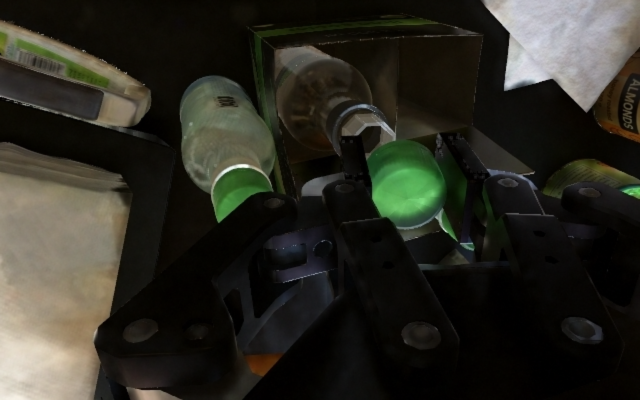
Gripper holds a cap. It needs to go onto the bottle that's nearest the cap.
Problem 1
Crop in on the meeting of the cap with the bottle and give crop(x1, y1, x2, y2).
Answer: crop(260, 100, 430, 270)
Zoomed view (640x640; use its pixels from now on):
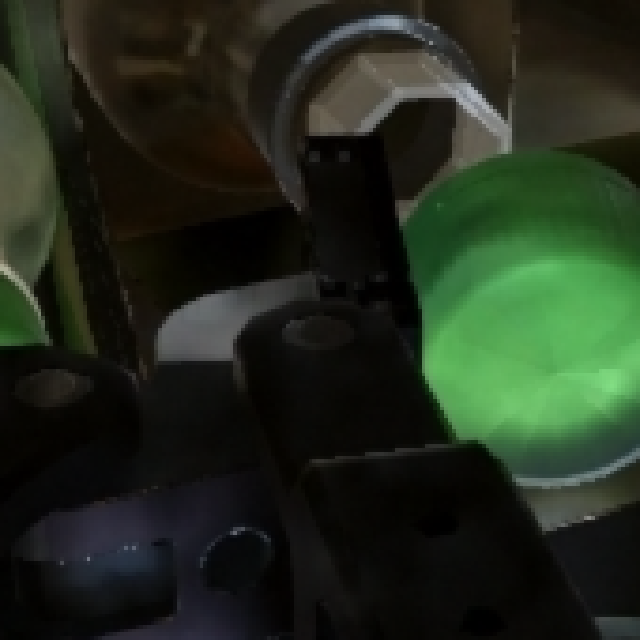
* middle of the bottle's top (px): (427, 171)
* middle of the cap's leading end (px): (526, 276)
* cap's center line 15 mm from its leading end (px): (553, 361)
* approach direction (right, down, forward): [-0.26, -0.41, 0.87]
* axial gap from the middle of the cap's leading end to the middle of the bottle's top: 34 mm
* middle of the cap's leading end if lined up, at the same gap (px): (559, 285)
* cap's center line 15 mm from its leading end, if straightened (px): (597, 340)
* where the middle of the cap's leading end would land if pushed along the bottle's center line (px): (398, 161)
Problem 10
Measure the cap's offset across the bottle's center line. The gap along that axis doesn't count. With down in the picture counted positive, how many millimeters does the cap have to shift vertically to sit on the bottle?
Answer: 1 mm
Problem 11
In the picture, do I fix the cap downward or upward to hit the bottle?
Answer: Fix it downward in the picture.
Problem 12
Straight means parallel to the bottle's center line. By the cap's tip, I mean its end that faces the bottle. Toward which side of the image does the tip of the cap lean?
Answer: Right
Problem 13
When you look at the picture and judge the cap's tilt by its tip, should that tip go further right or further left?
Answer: The tip should go further left.
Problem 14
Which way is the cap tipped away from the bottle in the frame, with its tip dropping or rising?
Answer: rising
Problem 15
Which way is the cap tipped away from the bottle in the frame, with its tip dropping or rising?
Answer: rising
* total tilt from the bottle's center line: 16 degrees
